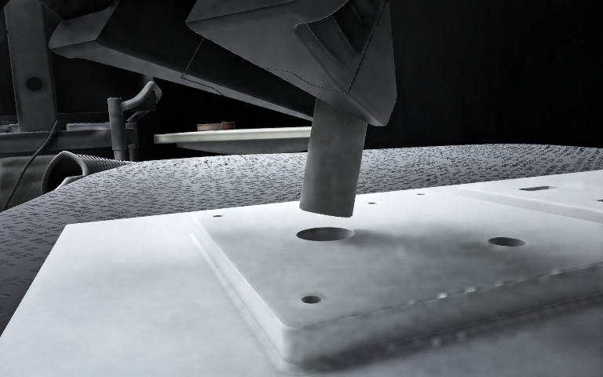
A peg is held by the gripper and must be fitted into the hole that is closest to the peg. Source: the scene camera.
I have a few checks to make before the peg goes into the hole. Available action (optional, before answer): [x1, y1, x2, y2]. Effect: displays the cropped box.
[250, 120, 450, 320]
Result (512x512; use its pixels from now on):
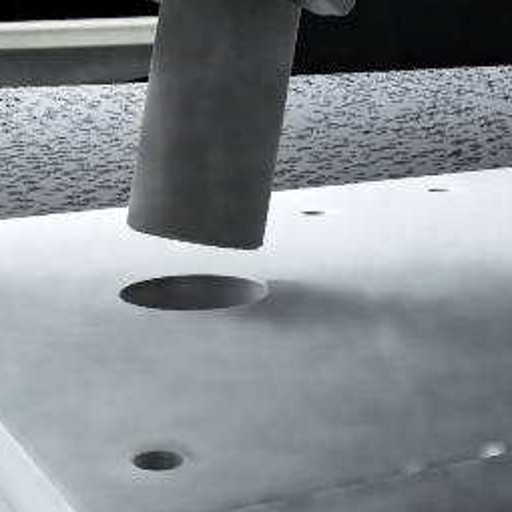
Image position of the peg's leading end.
(193, 237)
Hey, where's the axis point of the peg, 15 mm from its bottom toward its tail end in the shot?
(214, 110)
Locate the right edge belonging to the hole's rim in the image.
(268, 288)
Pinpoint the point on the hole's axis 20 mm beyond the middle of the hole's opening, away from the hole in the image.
(188, 119)
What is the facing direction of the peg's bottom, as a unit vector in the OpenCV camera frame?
[-0.15, 0.99, 0.04]
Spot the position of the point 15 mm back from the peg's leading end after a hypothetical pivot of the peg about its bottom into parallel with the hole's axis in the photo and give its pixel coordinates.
(189, 108)
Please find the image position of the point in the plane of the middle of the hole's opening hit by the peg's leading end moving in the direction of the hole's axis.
(195, 289)
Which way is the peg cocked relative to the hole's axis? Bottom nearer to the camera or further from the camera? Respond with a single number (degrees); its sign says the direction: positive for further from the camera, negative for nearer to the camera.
-6
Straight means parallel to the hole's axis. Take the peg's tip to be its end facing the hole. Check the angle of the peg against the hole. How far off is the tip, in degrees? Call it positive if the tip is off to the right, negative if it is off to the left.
-11°
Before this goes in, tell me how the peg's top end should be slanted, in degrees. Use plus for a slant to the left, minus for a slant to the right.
+11°
